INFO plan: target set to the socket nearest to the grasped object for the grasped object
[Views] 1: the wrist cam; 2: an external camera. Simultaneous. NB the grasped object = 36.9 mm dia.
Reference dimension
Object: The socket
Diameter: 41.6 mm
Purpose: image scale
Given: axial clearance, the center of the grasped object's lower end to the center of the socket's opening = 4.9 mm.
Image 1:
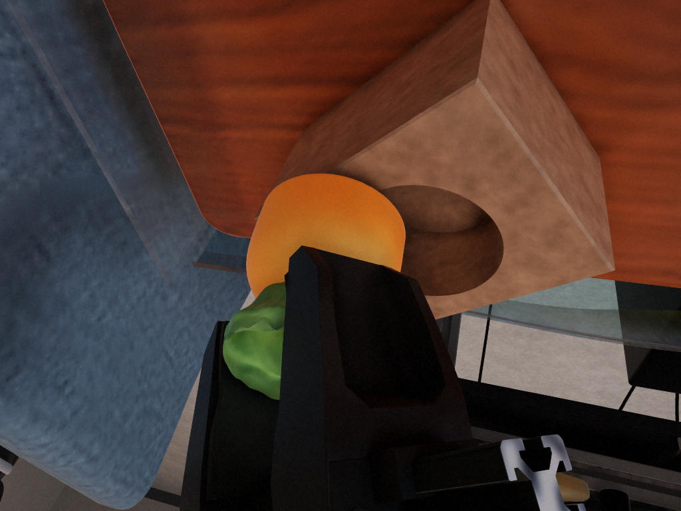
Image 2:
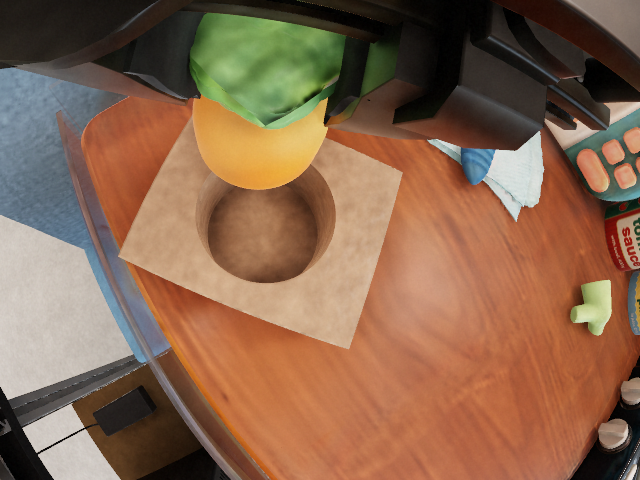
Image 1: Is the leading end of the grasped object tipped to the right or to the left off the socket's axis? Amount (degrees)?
5° left

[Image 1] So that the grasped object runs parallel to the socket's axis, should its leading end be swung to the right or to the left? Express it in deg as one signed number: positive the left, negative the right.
-5

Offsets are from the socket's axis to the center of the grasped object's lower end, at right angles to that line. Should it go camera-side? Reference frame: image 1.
No.

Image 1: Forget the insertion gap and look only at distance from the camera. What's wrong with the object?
Too close to the camera.
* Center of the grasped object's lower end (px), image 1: [333, 226]
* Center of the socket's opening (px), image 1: [420, 246]
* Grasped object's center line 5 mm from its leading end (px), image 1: [330, 240]
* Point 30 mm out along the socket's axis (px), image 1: [400, 342]
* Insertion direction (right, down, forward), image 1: [0.26, -0.73, 0.63]
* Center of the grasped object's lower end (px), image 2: [258, 132]
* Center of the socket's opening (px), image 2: [266, 211]
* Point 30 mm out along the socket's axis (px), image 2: [273, 167]
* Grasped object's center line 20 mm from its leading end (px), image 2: [263, 97]
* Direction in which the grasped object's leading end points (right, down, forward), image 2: [-0.24, 0.12, 0.96]
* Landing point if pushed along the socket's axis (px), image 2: [257, 140]
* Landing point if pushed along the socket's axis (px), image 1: [338, 213]
